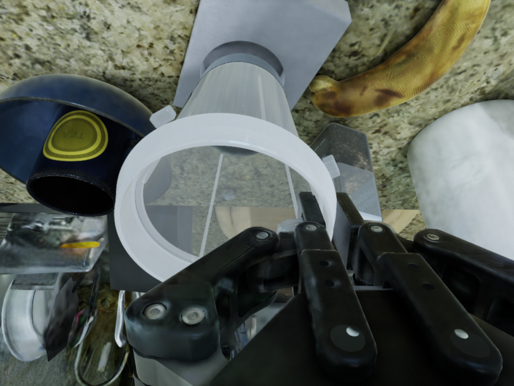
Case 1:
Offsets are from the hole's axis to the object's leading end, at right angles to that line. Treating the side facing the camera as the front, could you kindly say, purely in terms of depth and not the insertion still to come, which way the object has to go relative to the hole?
Toward the back

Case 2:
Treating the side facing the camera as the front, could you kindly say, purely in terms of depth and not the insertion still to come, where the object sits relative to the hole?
In front of it

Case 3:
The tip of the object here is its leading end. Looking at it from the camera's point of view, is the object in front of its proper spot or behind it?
front

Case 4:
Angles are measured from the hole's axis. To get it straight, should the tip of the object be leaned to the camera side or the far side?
Lean it 19° to the camera side.
